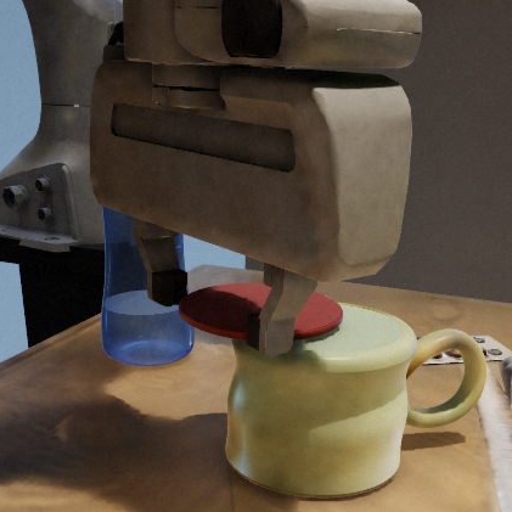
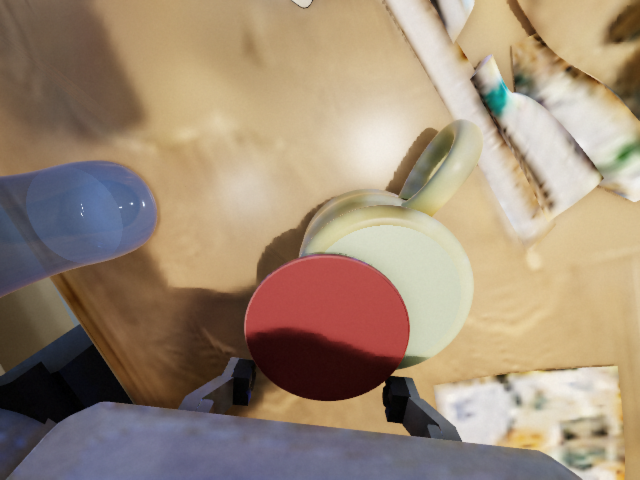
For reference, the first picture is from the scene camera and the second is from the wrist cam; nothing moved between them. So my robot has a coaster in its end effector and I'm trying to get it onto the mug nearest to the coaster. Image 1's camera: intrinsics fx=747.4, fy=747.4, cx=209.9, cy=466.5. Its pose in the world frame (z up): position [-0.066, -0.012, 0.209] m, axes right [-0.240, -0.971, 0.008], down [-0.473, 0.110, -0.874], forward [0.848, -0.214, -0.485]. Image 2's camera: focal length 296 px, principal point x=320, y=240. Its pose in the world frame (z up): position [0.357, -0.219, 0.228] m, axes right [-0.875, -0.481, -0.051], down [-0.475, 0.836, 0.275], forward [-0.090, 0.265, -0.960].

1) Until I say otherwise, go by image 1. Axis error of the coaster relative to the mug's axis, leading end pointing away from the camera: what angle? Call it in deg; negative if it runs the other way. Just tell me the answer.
1
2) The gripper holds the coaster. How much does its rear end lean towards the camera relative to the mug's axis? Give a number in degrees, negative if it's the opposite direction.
1
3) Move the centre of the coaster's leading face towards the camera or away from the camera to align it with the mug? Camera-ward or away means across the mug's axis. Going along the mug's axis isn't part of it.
Towards
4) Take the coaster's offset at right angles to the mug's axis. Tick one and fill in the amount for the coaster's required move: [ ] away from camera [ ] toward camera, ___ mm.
Toward camera, 6 mm
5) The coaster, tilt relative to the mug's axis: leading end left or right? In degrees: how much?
Left, 1°
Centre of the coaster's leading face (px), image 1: x=260, y=313
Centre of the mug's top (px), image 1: x=323, y=325
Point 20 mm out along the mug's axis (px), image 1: x=326, y=288
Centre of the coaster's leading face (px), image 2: x=326, y=330
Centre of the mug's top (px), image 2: x=382, y=299
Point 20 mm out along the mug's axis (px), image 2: x=389, y=318
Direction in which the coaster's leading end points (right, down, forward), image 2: [0.03, -0.27, 0.96]
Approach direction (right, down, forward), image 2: [0.05, -0.27, 0.96]
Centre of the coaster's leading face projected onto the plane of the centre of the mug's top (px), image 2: x=326, y=326
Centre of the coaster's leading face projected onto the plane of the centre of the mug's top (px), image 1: x=260, y=318
